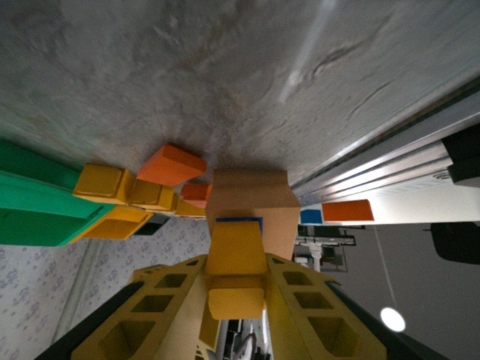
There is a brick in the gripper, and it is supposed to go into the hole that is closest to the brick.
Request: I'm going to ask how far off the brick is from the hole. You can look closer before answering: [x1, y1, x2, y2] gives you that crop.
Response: [190, 200, 320, 330]
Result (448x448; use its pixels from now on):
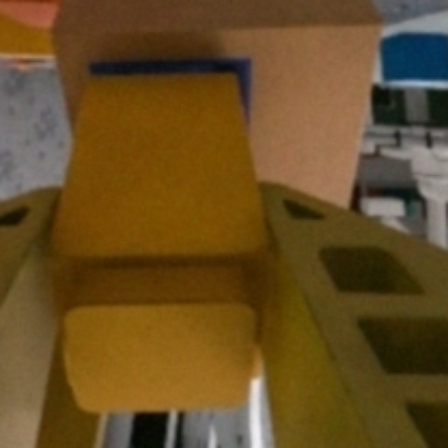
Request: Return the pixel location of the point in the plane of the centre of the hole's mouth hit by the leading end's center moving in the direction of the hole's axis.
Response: [163, 117]
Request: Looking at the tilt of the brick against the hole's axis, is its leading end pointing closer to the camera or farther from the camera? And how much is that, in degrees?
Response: farther, 5.0 deg
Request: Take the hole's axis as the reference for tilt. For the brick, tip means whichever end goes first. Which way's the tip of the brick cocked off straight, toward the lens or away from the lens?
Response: Away
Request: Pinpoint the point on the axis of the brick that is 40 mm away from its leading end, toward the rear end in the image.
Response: [161, 335]
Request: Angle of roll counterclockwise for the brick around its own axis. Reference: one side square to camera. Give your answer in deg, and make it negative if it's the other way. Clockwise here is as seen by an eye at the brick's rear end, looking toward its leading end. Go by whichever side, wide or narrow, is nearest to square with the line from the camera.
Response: +1.3
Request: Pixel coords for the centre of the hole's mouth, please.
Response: [173, 118]
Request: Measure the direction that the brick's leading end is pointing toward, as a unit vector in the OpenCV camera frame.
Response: [-0.01, -0.38, 0.92]
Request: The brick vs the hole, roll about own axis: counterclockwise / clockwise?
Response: clockwise
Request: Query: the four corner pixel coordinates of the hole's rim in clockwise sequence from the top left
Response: [94, 67], [245, 62], [242, 163], [110, 166]
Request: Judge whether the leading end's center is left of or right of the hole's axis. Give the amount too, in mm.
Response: left, 2.3 mm
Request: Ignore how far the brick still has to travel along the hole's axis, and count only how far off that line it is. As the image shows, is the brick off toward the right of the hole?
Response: No
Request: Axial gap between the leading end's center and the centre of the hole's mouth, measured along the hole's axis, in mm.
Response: 3.8 mm
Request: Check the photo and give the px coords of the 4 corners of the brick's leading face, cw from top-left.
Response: [86, 75], [235, 72], [230, 180], [97, 183]
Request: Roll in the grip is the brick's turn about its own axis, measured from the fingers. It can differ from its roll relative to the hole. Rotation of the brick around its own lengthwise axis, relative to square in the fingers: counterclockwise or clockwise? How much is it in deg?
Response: counterclockwise, 1.2 deg
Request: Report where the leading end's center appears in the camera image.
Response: [162, 131]
